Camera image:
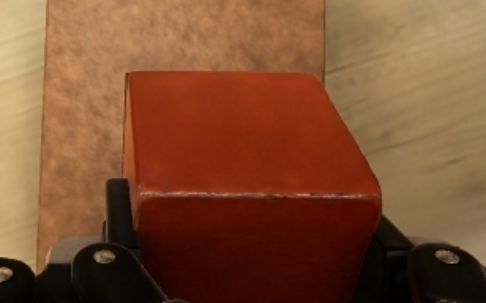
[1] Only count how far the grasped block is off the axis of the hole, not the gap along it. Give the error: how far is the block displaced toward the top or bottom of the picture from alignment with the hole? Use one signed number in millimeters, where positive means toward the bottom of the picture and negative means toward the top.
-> -1.3 mm
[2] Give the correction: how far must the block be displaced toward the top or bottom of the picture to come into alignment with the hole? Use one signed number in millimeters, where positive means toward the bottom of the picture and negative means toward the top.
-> +1.3 mm
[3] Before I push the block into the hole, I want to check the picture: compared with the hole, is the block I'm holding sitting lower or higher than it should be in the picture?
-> higher
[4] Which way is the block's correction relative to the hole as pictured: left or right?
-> Left
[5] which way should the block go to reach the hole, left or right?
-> left
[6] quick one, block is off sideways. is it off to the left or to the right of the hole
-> to the right
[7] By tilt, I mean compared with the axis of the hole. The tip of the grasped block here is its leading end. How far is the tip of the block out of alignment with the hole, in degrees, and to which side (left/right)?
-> 6 degrees, left
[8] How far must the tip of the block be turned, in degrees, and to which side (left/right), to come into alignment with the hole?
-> 6 degrees, right
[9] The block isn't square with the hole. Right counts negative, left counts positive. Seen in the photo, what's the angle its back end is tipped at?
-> -6°
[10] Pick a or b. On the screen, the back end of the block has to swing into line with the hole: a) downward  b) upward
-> b
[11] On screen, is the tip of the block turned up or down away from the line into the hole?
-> up
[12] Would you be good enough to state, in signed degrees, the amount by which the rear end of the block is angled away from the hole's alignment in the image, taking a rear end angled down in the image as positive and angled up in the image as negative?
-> +36°
